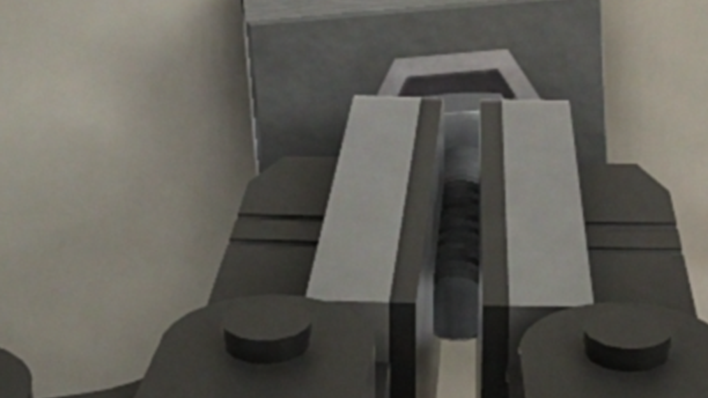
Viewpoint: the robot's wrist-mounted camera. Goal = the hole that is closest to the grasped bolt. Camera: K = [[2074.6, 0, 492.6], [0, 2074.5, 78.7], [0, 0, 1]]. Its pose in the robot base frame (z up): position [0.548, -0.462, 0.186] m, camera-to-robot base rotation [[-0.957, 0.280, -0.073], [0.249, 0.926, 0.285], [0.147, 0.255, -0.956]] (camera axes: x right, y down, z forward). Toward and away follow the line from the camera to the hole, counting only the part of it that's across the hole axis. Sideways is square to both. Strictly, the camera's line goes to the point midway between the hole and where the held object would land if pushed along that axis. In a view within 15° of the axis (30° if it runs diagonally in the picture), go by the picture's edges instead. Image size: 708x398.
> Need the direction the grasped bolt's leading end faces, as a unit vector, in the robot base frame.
[-0.18, -0.08, -0.98]

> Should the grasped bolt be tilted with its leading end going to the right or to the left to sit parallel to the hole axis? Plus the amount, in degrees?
left, 11°

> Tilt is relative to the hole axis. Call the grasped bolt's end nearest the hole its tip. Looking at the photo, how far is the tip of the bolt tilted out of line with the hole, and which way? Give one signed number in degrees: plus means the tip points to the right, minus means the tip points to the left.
11°

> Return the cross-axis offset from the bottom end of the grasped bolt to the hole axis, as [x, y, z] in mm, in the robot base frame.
[0.3, -0.1, 0.0]

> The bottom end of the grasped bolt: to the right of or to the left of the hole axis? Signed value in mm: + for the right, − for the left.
0

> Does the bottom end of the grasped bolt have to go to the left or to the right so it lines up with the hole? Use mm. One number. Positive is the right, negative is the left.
0

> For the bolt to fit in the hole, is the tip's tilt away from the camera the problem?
No

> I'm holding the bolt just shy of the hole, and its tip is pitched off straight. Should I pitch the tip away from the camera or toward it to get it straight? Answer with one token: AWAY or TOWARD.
AWAY

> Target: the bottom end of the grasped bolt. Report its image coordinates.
(463, 157)

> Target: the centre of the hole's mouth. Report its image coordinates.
(456, 149)

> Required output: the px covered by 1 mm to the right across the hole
11.9

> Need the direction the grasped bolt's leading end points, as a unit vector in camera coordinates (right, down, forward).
[0.01, -0.37, 0.93]

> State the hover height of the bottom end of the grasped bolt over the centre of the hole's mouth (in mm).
2 mm

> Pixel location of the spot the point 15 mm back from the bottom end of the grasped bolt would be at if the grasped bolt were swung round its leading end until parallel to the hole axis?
(490, 215)

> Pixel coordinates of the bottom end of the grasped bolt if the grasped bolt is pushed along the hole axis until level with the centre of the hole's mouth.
(460, 149)
